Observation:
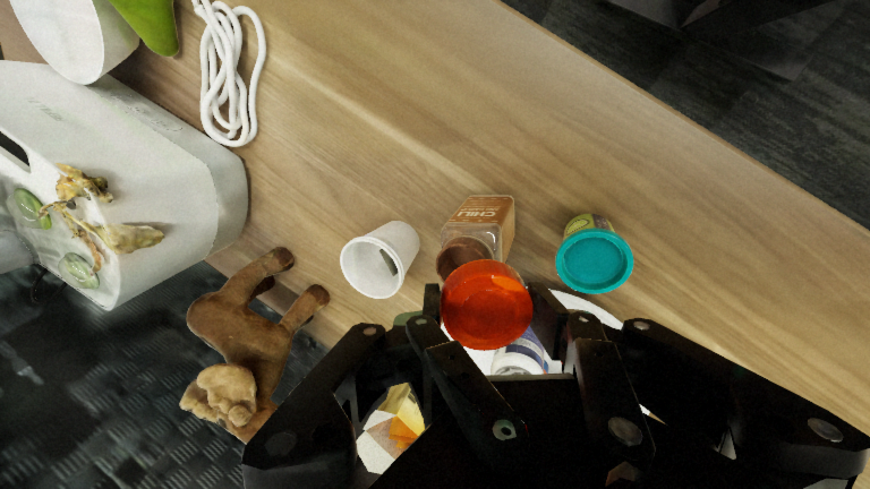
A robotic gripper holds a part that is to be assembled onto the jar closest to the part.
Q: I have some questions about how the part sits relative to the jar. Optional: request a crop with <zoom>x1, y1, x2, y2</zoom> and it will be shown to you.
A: <zoom>430, 170, 650, 390</zoom>
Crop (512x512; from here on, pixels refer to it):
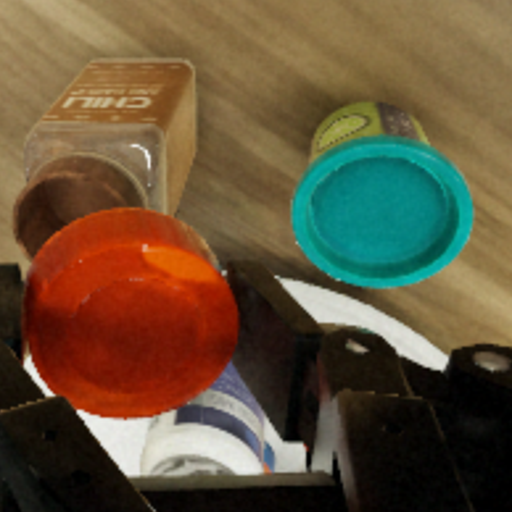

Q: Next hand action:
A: Swing the part's back end 19° left and 11° farther from the camera, pivoting on its leading end. Shift the part 17.7 mm left and 16.6 mm farther from the camera. Then guide it straight on.
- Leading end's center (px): (121, 297)
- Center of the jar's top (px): (73, 230)
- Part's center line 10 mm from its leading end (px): (129, 322)
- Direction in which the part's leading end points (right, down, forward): [-0.04, -0.38, 0.92]
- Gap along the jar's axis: 41.6 mm
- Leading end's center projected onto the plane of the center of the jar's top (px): (154, 211)
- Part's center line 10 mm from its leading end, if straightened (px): (111, 323)
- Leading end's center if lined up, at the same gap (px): (26, 315)
